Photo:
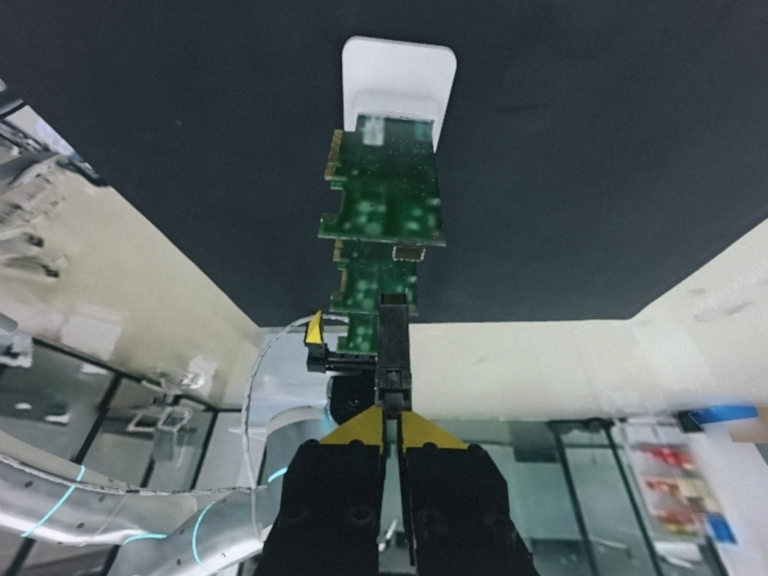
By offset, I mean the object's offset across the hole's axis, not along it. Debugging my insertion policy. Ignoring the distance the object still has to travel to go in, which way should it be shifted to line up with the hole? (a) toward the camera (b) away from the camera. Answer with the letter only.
a

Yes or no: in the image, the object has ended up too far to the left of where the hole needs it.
Yes

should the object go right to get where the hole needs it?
yes

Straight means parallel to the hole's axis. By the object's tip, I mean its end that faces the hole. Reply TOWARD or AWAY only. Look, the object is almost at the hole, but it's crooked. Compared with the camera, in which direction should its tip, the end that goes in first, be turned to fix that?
TOWARD

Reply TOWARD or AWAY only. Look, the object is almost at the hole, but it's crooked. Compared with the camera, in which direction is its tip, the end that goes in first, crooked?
AWAY

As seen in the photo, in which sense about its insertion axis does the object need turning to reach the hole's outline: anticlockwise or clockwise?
clockwise
